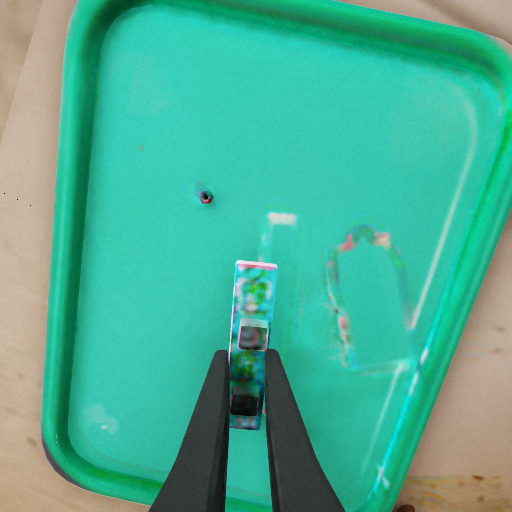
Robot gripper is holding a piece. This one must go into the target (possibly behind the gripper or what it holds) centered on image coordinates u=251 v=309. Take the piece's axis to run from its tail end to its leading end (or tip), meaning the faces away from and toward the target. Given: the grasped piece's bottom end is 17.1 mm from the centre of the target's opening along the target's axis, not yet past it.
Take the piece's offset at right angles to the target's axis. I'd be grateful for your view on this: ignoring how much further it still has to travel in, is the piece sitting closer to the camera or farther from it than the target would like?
farther
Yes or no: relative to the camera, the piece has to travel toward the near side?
Yes
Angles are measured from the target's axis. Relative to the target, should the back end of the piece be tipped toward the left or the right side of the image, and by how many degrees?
Toward the left side, 5 degrees
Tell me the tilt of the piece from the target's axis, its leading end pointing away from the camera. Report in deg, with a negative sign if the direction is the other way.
-4
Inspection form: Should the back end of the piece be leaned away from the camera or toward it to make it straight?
The back end should be leaned 4° toward the camera.
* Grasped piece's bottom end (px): [249, 350]
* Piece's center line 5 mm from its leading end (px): [249, 360]
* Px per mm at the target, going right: 2.9
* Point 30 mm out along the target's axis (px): [243, 353]
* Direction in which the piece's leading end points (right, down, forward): [-0.02, -0.31, 0.95]
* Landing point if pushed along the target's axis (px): [252, 326]
